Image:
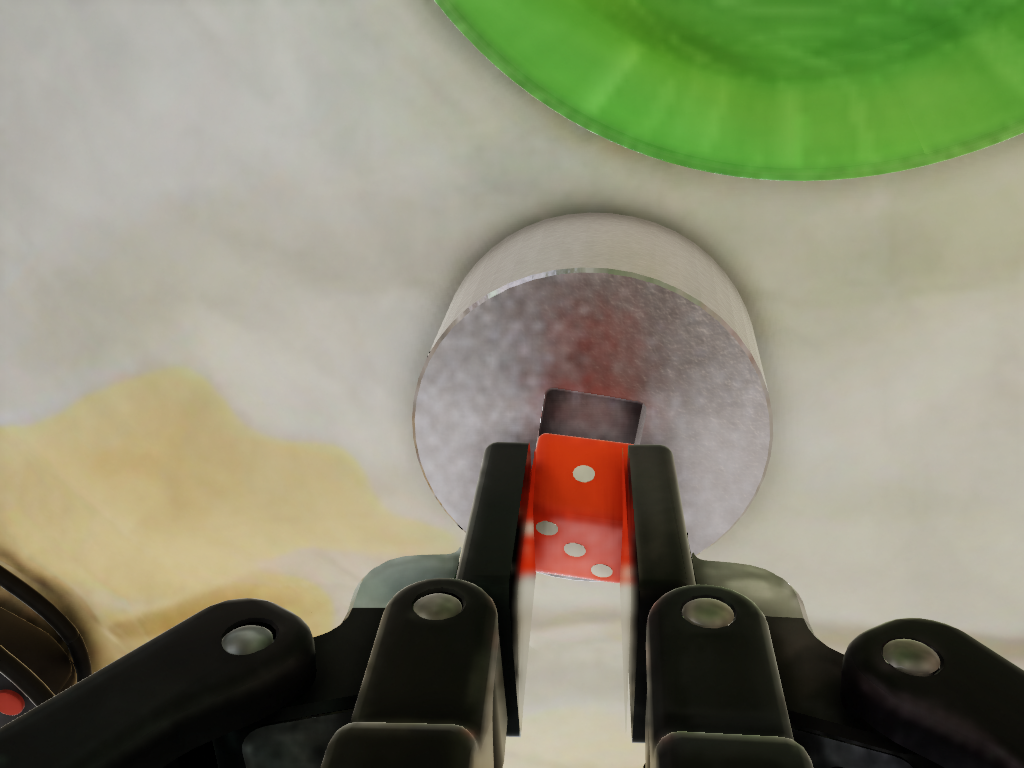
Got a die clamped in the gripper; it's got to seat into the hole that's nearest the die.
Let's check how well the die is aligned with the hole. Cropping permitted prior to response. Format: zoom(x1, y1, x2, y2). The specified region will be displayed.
zoom(450, 350, 690, 590)
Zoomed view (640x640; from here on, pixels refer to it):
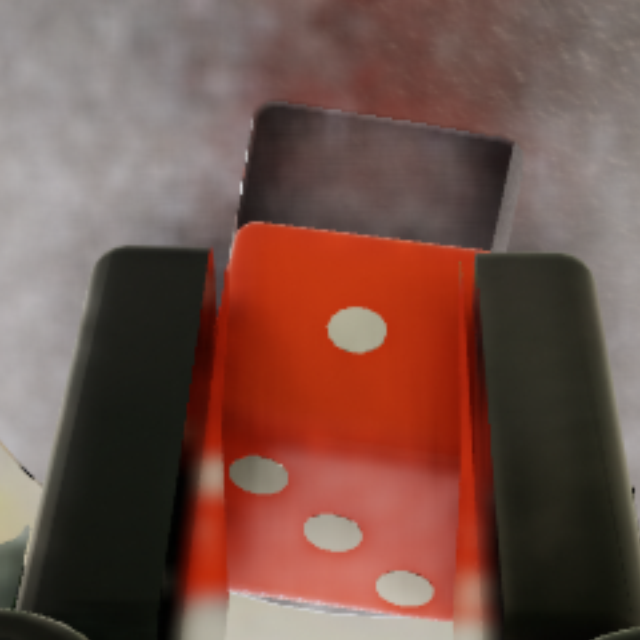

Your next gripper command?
Swing the die's rear end 3 degrees to the right and 17 degrees toward the viewer, pivoting on its leading end. Roll it 5 degrees clockwise, as seen from its rear end. Then guide it straight in.

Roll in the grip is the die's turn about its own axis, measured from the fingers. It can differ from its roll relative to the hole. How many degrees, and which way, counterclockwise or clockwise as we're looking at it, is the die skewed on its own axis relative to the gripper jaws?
2 degrees clockwise

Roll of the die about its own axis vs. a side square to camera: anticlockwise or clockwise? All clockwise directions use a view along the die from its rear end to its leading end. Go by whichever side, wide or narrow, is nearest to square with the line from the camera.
anticlockwise

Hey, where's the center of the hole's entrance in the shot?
[369, 237]

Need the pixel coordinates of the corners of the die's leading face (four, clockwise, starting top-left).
[237, 208], [512, 243], [490, 418], [233, 384]

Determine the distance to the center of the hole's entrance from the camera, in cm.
16.4 cm

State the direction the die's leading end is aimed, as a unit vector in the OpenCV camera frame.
[0.17, -0.69, 0.71]

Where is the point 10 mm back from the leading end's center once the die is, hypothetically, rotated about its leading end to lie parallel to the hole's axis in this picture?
[358, 413]

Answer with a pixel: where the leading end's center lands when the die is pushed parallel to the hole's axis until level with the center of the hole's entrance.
[374, 239]

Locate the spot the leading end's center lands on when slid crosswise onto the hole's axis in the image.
[362, 314]
